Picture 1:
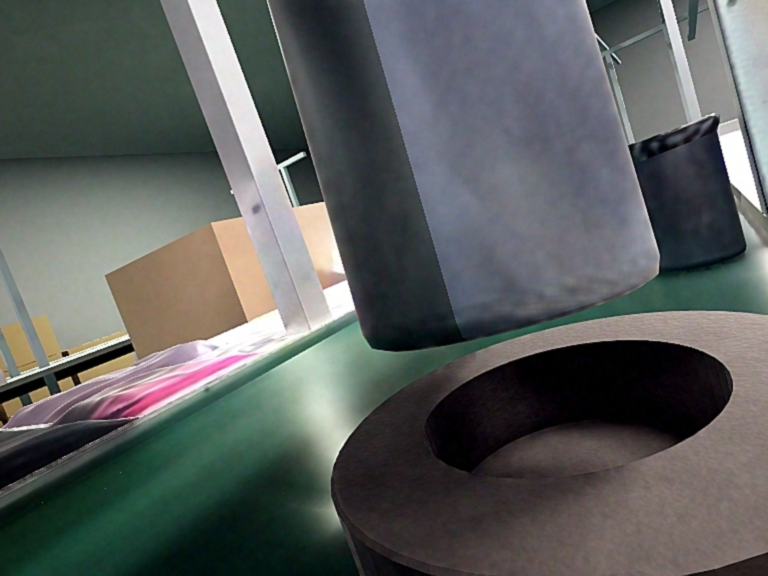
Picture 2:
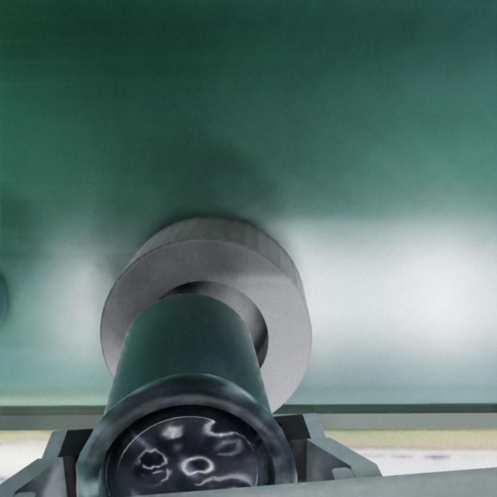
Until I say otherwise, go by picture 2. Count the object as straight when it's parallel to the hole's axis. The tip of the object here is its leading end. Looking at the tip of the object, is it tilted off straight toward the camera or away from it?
Away
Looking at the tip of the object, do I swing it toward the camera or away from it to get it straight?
Toward
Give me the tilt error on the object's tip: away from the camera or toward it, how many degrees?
Away from the camera, 3°
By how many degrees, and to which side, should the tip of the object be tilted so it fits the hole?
6° to the right
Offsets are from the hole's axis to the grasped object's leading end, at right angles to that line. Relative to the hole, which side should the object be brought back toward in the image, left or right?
Right
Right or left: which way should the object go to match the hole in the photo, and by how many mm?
Right, 7 mm
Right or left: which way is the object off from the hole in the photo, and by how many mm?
Left, 7 mm
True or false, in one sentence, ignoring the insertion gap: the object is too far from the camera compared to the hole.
False, it is not too far from the camera.
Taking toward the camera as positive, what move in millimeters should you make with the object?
-2 mm
